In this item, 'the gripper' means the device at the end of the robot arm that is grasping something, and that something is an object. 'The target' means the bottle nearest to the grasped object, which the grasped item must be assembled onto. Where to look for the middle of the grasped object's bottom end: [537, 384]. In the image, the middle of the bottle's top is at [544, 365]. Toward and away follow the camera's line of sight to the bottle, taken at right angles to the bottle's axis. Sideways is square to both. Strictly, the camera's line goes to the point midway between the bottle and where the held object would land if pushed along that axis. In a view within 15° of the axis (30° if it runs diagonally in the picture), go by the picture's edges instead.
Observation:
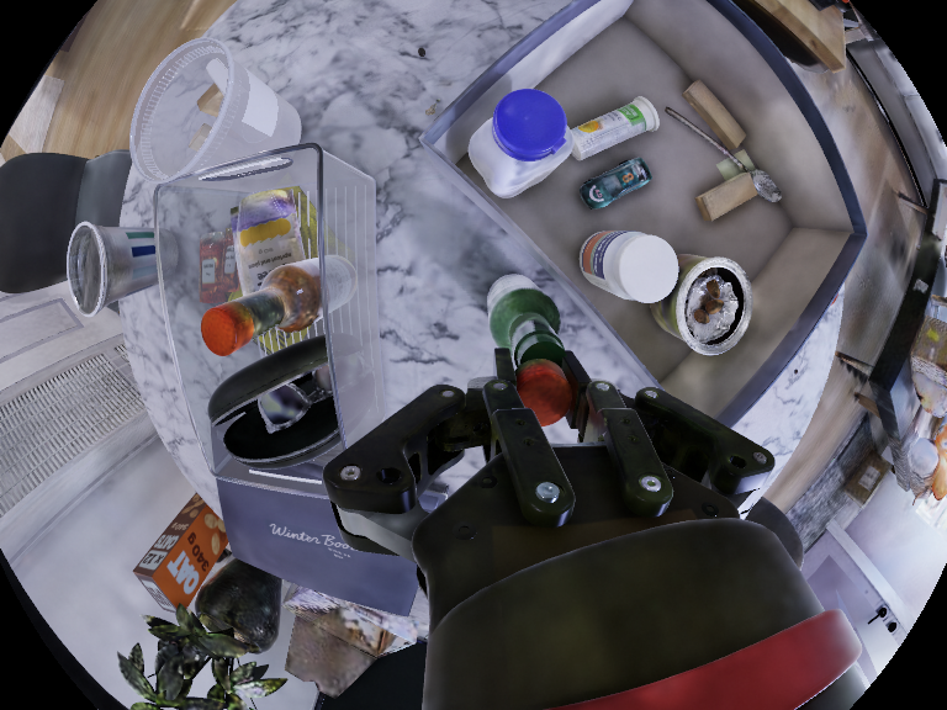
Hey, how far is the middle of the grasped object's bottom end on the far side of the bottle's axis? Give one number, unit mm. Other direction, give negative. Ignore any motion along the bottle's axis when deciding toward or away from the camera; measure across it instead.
5.1
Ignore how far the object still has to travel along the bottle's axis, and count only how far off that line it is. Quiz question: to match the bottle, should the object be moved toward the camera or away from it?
Toward it
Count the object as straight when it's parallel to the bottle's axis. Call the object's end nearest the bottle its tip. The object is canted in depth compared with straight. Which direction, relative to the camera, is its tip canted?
Toward the camera
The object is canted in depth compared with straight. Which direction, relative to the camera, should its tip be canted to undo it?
Away from the camera
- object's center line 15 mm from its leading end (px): [543, 402]
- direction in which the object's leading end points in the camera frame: [-0.01, -0.40, 0.92]
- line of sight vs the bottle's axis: 22°
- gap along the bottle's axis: 5.8 mm
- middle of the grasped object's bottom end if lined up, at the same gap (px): [546, 369]
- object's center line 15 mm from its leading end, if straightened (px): [542, 399]
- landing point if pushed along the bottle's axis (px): [535, 379]
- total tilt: 5°
